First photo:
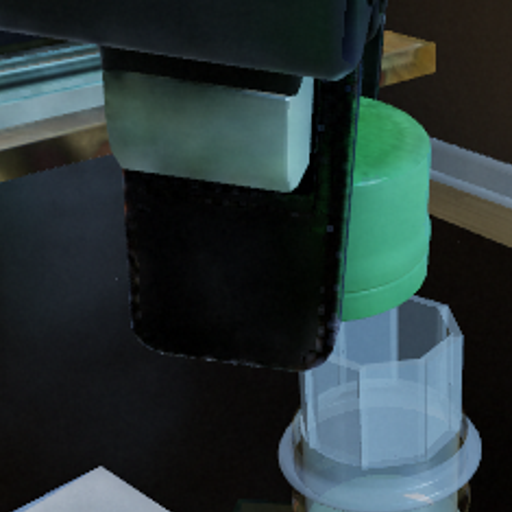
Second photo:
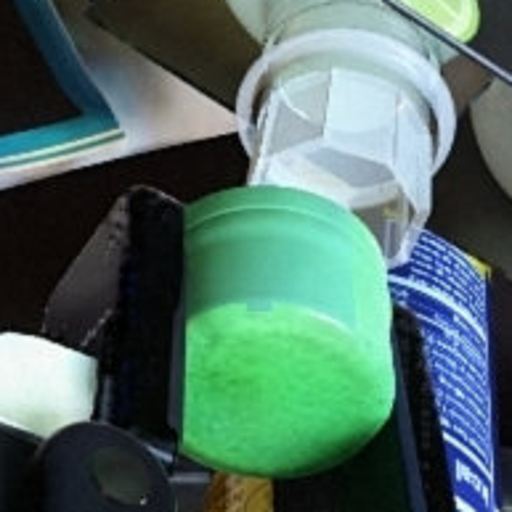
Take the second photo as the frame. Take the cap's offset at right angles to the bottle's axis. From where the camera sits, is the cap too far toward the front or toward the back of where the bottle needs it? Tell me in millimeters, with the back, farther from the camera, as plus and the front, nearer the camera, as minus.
+4.9 mm
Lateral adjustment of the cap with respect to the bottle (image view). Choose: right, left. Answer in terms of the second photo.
Right
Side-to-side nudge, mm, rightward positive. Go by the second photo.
6.3 mm
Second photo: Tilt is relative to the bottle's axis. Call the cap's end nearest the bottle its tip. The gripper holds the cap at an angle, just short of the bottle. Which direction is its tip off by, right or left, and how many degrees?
Left, 7 degrees
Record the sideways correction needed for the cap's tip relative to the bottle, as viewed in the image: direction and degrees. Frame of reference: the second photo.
Right, 7°
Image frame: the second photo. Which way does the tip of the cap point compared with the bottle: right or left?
Left
